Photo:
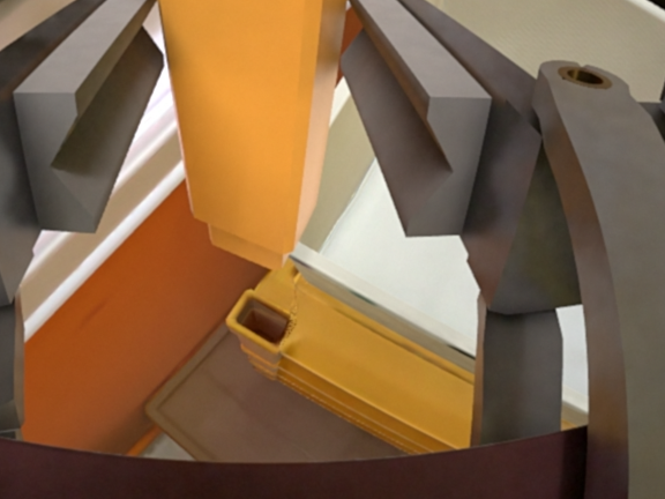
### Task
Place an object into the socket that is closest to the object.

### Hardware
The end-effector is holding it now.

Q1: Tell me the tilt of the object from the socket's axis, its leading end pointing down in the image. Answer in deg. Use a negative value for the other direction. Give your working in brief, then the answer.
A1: Leading end at (253,238)
50 mm back along its center line: (253,145)
If it were straight, that would be at (247,181)
The difference has a component of 37.6 px up in the image
At about 3.6 px/mm, that's 37.6 / 3.6 = 10.4 mm
Its back end leans asin(10.4 / 50) = 12° that way, so its leading end points down in the image
=> 12
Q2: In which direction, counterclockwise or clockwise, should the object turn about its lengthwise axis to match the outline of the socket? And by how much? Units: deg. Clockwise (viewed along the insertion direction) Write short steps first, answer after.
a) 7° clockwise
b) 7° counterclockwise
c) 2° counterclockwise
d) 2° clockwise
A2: Across its leading end, its midline runs from (218,223) to (289,252)
Matched to the socket, that would run from (221,219) to (287,256)
So it's rolled about 7° counterclockwise
=> a
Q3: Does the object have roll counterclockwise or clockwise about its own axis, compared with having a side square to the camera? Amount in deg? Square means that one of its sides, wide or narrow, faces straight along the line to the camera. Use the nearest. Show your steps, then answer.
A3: Across its leading end, its midline runs from (218,223) to (289,252)
Square to the camera, that would run from (214,238) to (293,238)
So it's rolled about 25° clockwise
=> clockwise, 25°
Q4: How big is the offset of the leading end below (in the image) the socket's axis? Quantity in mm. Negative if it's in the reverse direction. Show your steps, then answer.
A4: Leading end at (253,238), socket at (261,321)
Gap along the axis ≈ 149.0 mm
Pushed straight in, it lands at (261,308)
Its miss has a component of 12.3 px up in the image
Scale that way ≈ 1.66 px/mm
Offset = 12.3 / 1.66 = 7.4 mm
=> -7.4
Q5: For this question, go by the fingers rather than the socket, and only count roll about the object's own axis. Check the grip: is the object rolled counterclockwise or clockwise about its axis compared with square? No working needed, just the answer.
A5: clockwise
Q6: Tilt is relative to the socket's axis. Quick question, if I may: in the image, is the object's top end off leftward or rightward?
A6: It is off 2° rightward.
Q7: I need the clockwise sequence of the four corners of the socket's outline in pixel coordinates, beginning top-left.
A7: (250,297), (289,320), (273,345), (233,321)
